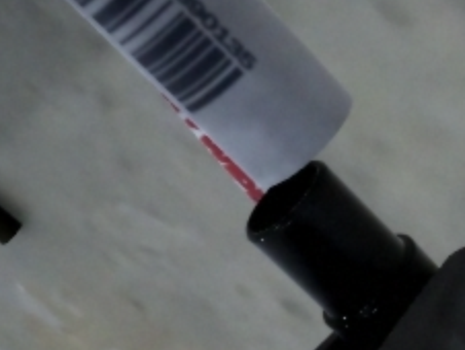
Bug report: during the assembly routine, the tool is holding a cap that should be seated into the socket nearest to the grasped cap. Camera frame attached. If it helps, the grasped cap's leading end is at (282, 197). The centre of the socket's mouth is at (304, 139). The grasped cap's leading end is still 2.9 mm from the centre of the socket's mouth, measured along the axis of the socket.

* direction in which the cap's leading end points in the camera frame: [-0.65, -0.66, -0.39]
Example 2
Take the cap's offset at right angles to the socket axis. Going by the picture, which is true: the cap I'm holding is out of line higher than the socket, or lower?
lower
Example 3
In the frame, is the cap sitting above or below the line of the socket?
Below
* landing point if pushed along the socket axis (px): (264, 179)
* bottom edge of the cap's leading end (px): (243, 235)
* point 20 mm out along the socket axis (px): (422, 258)
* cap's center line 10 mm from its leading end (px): (342, 255)
